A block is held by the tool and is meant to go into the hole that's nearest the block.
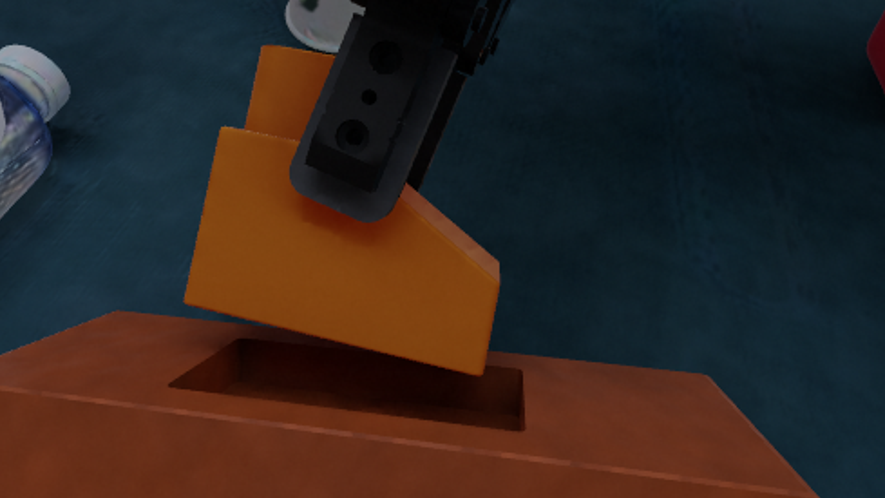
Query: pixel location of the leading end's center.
(344, 321)
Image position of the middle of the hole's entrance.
(358, 377)
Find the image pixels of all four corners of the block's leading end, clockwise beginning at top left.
(180, 303), (239, 278), (485, 336), (482, 378)
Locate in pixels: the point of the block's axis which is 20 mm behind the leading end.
(361, 234)
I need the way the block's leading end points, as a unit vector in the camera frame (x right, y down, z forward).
[-0.19, 0.98, -0.05]
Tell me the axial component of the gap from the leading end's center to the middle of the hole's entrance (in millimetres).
7.2 mm
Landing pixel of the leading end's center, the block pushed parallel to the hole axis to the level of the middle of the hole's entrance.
(342, 354)
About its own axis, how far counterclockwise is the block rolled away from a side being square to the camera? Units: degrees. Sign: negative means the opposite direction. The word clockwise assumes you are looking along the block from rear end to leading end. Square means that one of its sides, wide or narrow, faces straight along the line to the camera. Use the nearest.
-10
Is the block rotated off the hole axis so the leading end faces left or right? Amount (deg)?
left, 8 degrees
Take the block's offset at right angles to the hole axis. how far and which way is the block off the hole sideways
3.8 mm left
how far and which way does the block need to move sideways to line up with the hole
3.8 mm right
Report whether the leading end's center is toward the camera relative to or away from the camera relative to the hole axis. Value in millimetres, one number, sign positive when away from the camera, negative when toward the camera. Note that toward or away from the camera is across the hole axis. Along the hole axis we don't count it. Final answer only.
14.9
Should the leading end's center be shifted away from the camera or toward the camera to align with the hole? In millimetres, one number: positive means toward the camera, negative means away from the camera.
14.9
